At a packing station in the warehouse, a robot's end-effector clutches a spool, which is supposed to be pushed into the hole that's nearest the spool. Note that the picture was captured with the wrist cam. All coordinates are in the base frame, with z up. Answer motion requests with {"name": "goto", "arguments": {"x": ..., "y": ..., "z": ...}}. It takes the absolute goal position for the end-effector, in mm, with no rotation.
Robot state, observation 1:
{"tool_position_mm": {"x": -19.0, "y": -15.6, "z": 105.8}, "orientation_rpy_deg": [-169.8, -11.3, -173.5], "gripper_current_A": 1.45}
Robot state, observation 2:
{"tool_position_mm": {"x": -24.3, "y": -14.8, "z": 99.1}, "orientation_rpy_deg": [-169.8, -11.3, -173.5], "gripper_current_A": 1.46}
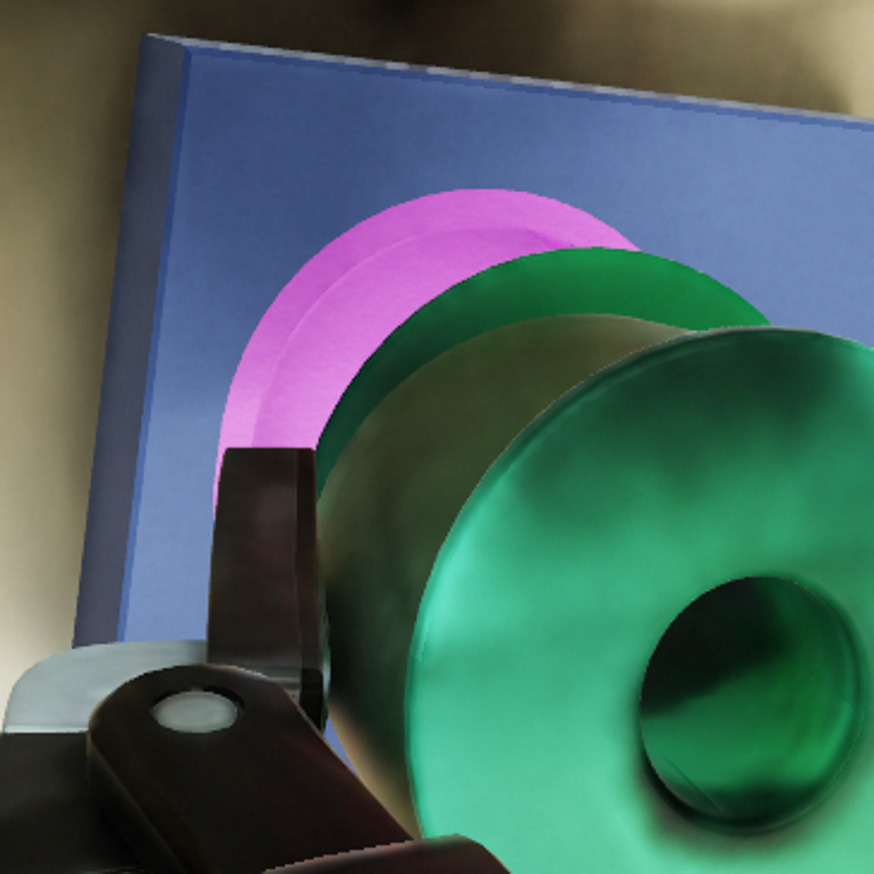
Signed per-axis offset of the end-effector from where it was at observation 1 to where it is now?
{"x": -5.3, "y": 0.8, "z": -6.7}

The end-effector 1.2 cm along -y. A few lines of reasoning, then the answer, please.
Now at {"x": -24.3, "y": -14.8, "z": 99.1}
Move by {"x": 0.0, "y": -12.0, "z": 0.0}
x: -24.3 + 0.0 = -24.3
y: -14.8 - 12.0 = -26.8
z: 99.1 + 0.0 = 99.1
Answer: {"name": "goto", "arguments": {"x": -24.3, "y": -26.8, "z": 99.1}}
